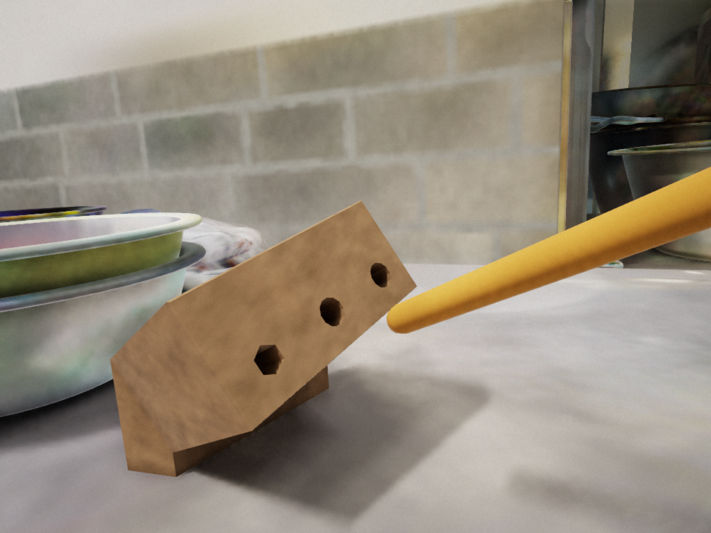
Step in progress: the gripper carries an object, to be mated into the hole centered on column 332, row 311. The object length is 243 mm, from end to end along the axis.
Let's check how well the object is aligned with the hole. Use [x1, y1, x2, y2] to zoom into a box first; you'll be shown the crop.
[280, 240, 500, 460]
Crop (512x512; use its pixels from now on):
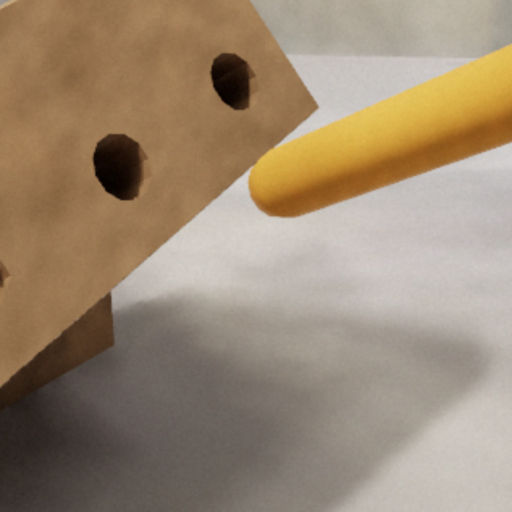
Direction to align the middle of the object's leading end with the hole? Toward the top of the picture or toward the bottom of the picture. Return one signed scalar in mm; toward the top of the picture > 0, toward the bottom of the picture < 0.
+8.5
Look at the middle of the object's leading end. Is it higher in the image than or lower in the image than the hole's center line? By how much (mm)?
lower, 8.5 mm
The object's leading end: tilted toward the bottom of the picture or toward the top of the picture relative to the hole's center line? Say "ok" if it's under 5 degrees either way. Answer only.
ok
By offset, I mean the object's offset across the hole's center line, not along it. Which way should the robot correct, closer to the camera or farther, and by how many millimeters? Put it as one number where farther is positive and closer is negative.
+4.6 mm
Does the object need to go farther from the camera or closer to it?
Farther from the camera, by 4.6 mm.
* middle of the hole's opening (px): (122, 166)
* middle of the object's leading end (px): (269, 189)
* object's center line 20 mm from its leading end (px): (435, 123)
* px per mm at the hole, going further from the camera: 6.9
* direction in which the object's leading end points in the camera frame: [-0.60, 0.34, 0.72]
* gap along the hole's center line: 23.3 mm
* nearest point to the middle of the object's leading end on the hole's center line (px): (258, 93)
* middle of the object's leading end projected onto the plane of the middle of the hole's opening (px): (126, 251)
